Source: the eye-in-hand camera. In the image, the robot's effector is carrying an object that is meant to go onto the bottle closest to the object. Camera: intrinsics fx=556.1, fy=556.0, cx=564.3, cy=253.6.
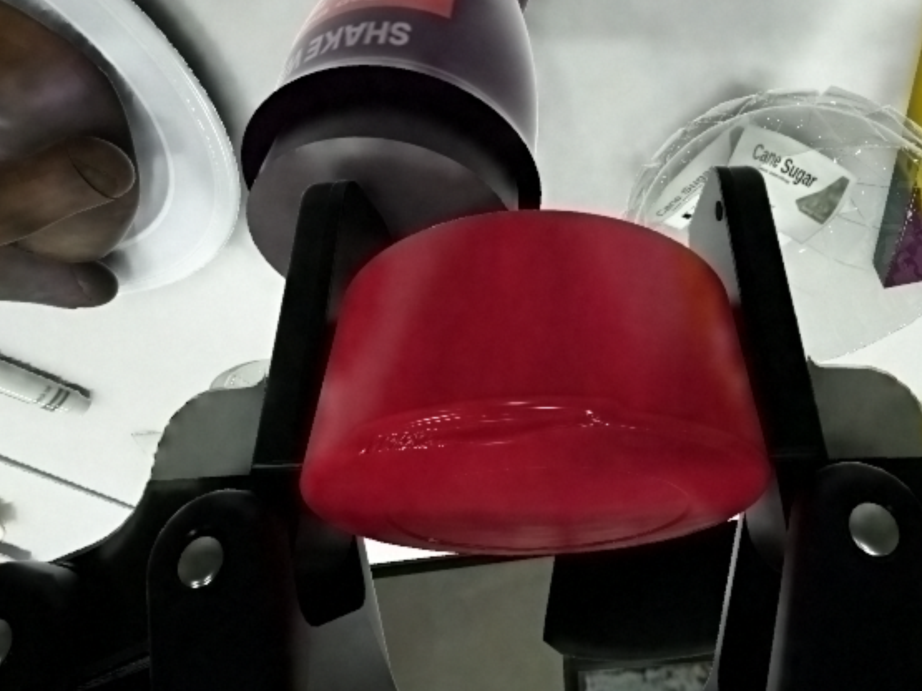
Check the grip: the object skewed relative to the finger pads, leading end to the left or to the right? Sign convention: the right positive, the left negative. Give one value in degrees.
0
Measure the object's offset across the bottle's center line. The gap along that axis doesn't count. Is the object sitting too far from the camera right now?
No
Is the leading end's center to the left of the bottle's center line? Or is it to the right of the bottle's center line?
right
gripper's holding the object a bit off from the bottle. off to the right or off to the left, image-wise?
to the right
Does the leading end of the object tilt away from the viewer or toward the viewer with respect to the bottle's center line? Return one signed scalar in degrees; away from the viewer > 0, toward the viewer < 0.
-3
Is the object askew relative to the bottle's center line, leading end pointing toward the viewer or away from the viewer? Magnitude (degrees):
toward, 3 degrees
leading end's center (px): [539, 336]
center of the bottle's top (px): [388, 243]
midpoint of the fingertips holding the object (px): [536, 189]
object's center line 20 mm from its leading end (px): [540, 494]
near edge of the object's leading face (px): [581, 209]
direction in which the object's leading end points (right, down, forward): [-0.04, -0.78, 0.63]
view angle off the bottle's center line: 48 degrees
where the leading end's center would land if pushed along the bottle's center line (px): [536, 220]
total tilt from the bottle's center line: 3 degrees
